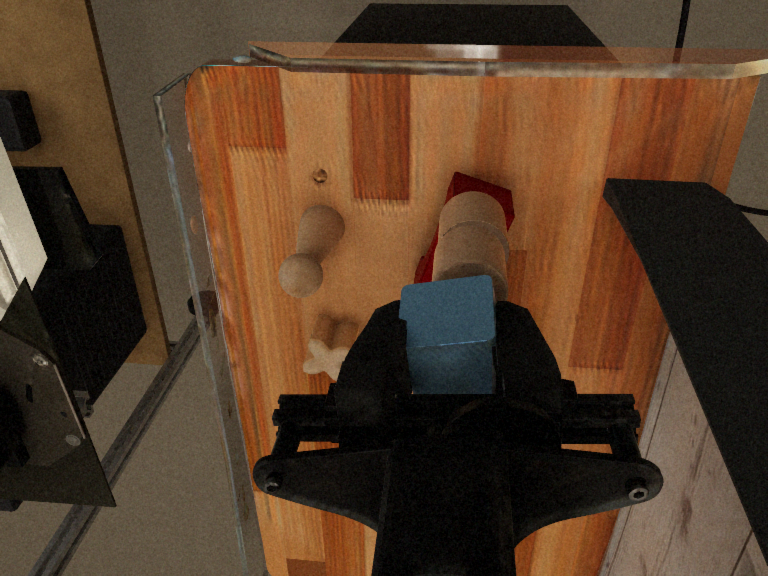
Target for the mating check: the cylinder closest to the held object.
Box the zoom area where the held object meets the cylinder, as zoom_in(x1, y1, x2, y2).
zoom_in(340, 210, 560, 430)
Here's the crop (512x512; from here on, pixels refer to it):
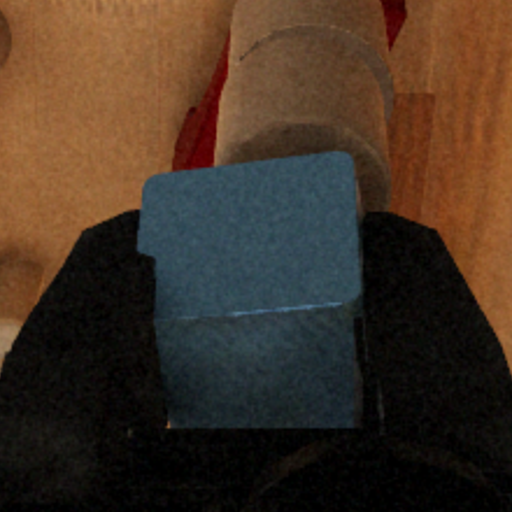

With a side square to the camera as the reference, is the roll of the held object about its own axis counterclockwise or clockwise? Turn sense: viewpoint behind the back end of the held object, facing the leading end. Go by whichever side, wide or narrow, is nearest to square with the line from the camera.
counterclockwise

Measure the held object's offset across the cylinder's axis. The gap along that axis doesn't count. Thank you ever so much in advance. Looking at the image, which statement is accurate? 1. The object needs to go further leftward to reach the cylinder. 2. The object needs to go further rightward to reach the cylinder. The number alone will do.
2

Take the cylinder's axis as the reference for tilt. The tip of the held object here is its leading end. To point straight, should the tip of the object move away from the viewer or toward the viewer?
away

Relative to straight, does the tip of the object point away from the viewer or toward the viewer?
toward

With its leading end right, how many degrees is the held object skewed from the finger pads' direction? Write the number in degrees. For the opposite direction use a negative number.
0

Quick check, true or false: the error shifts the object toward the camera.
True

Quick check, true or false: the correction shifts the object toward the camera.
False

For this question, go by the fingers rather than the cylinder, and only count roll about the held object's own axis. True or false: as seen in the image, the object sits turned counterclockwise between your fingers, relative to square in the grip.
True

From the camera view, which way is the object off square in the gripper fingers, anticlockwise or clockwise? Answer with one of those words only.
anticlockwise
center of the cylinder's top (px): (301, 198)
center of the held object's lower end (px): (264, 232)
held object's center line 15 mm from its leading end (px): (263, 308)
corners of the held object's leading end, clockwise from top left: (144, 174), (351, 148), (377, 287), (186, 307)
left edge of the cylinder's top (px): (211, 196)
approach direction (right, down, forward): [0.11, -0.53, 0.84]
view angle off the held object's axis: 45°
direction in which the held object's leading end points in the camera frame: [0.08, -0.68, 0.72]
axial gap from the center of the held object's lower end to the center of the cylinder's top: 17 mm
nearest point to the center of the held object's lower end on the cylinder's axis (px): (301, 259)
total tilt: 11°
